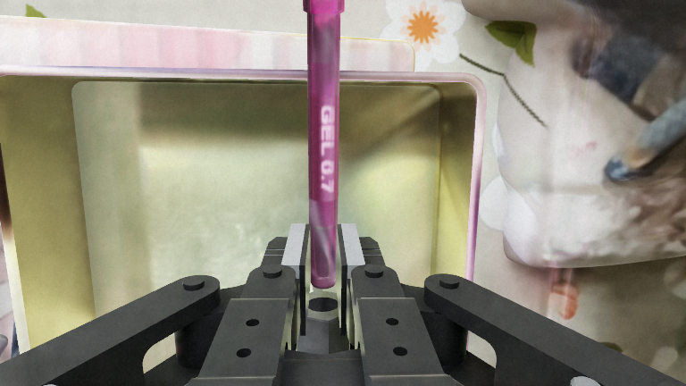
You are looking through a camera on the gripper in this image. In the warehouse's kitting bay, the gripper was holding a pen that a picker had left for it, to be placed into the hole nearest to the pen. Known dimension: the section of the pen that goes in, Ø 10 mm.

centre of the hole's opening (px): (322, 304)
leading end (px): (323, 284)
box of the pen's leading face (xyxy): [310, 278, 336, 291]
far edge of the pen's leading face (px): (323, 277)
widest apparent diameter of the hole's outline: 33 px
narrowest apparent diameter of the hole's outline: 15 px
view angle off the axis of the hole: 64°
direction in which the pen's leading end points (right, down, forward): [-0.02, 0.95, 0.32]
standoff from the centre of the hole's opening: 7 mm
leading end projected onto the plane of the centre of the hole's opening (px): (323, 301)
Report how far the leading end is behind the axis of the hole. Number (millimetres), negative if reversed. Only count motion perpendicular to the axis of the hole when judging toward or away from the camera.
2
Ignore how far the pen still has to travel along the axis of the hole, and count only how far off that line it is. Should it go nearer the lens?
Yes
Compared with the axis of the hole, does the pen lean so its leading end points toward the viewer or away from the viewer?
away
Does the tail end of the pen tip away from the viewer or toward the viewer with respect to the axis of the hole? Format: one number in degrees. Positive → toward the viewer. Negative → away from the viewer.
7
